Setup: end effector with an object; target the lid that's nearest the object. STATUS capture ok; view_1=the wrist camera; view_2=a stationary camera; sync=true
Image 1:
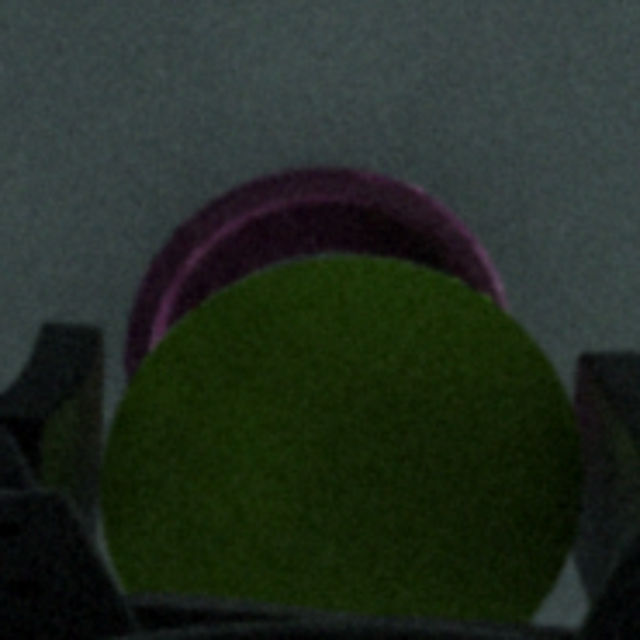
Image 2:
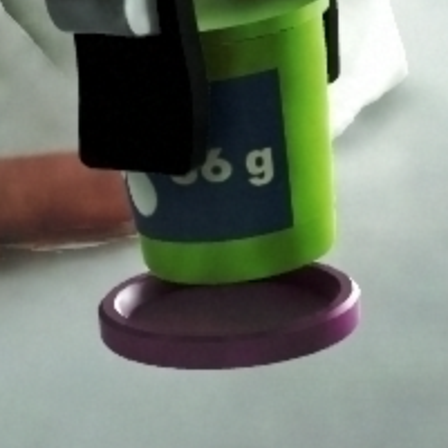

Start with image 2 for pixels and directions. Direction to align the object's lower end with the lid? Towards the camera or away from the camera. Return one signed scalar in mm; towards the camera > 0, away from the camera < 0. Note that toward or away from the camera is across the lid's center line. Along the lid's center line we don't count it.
-0.5
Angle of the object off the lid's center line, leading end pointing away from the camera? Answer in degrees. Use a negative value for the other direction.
-1
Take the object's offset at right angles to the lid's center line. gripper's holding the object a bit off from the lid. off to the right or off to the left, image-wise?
to the right
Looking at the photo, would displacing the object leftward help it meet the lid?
Yes
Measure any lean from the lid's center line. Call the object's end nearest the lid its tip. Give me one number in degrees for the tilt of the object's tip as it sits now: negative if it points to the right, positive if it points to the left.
-4°
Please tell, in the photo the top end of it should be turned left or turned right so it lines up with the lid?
right
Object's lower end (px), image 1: [325, 392]
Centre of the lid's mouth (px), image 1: [318, 355]
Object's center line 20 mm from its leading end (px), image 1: [325, 431]
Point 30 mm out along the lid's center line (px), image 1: [322, 425]
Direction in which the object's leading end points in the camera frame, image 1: [0.04, -0.10, 0.99]
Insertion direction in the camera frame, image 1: [0.02, -0.17, 0.99]
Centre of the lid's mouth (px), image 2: [228, 294]
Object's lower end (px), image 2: [240, 253]
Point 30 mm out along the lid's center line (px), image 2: [216, 135]
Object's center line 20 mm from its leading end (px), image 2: [225, 148]
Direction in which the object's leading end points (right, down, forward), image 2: [0.14, 0.96, 0.23]
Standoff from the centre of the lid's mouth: 7.7 mm
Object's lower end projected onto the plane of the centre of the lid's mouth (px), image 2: [243, 293]
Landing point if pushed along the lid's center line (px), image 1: [324, 375]
